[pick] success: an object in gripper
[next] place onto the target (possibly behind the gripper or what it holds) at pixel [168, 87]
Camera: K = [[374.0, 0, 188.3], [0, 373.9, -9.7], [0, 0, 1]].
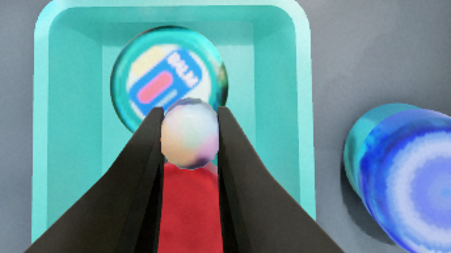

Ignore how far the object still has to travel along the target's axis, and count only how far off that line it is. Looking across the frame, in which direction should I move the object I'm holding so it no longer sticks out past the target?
To the left.
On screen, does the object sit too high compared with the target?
No
